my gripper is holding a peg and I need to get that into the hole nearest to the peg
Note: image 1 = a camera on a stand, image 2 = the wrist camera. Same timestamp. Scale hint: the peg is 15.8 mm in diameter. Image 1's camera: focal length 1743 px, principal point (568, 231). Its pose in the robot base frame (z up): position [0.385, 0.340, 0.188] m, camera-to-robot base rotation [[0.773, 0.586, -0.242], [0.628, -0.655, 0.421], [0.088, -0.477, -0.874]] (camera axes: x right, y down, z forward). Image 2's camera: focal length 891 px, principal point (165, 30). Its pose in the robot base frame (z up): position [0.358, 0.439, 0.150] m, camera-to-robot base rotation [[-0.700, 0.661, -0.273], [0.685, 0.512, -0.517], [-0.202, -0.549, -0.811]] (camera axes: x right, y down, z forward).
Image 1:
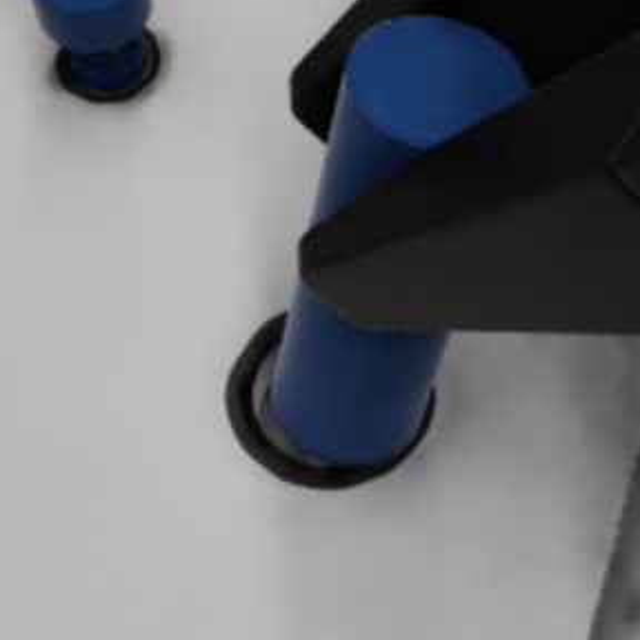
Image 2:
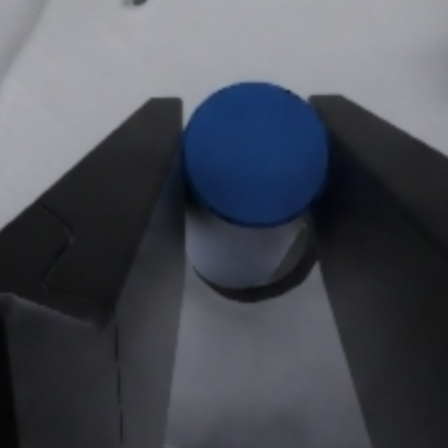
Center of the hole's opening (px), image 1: (332, 391)
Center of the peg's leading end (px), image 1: (346, 404)
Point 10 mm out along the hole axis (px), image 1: (329, 352)
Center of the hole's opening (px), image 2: (253, 233)
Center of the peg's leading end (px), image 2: (234, 236)
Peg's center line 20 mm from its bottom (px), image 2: (241, 209)
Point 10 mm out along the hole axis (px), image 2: (245, 208)
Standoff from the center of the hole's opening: 3 mm
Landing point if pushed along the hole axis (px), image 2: (237, 242)
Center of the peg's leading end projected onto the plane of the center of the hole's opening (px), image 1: (347, 414)

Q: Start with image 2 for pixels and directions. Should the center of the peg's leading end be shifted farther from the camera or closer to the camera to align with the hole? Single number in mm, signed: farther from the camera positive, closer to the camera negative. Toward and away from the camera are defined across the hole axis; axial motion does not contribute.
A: 1

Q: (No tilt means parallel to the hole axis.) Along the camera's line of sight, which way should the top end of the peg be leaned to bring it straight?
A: Away from the camera

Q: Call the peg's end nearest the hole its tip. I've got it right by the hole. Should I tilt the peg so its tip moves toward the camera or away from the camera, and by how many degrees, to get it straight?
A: Tip toward the camera, 13.4°

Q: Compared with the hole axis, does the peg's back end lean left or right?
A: Right

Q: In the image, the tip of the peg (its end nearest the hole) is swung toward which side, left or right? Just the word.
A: left

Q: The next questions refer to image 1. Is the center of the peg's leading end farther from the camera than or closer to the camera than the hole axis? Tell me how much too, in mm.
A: 3 mm closer
